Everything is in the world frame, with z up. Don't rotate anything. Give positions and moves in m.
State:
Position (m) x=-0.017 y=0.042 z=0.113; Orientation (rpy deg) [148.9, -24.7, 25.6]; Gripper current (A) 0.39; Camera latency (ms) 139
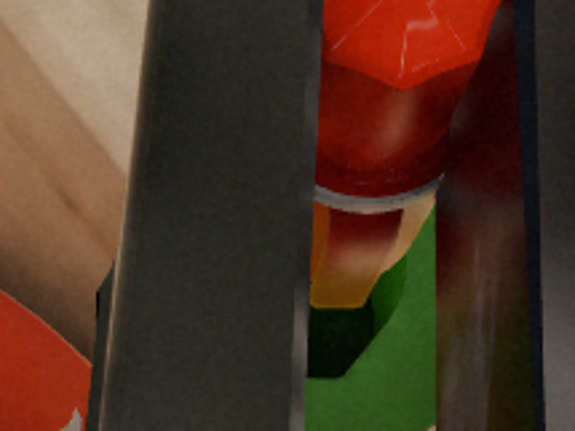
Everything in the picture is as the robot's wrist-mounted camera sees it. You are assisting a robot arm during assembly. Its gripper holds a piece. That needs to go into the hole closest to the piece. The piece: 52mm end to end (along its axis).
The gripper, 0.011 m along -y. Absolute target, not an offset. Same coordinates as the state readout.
x=-0.017 y=0.031 z=0.113
